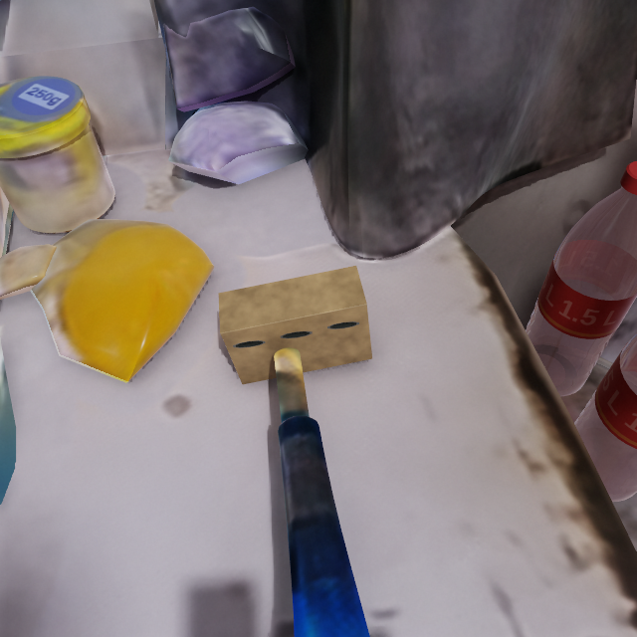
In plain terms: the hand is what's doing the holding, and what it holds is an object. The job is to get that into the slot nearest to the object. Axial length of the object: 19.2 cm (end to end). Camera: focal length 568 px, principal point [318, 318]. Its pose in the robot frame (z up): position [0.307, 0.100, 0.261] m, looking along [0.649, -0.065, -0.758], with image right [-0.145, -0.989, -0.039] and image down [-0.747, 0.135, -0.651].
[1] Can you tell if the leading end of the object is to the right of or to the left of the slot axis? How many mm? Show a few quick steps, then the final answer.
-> Leading end at [286, 348], slot at [296, 334]
Gap along the axis ≈ 6.0 mm
Pushed straight in, it lands at [284, 339]
Its miss has a component of 12.0 px to the left
Scale that way ≈ 1.96 px/mm
Offset = 12.0 / 1.96 = 6.1 mm
Answer: 6.1 mm left
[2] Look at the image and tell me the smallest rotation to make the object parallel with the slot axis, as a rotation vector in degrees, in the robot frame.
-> [0, -9, 0]
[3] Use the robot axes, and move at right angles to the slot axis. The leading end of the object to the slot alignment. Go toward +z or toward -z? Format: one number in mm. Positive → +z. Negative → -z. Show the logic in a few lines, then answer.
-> Move to the right ≈ 6.1 mm, along [0.00, -1.00, 0.02]
Move away from the viewer ≈ -2.0 mm, along [0.00, -0.02, -1.00]
z: 6.1 × 0.02 + -2.0 × -1.0 = 2.1 mm
Answer: 2.1
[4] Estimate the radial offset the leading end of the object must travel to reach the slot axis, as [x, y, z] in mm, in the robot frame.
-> [0.0, -6.1, 2.1]
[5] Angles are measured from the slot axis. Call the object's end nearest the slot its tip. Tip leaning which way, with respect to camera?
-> Away from the camera.
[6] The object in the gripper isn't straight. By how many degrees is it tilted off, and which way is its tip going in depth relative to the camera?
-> 9°, tip away from the camera
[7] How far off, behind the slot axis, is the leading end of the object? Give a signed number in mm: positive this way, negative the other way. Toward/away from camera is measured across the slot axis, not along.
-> 2.0
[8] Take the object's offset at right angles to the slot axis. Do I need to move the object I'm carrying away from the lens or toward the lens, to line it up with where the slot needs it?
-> I need to move it toward the lens.
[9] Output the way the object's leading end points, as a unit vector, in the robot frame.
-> [0.99, 0.00, -0.16]
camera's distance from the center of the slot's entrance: 28.9 cm
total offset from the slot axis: 6.4 mm
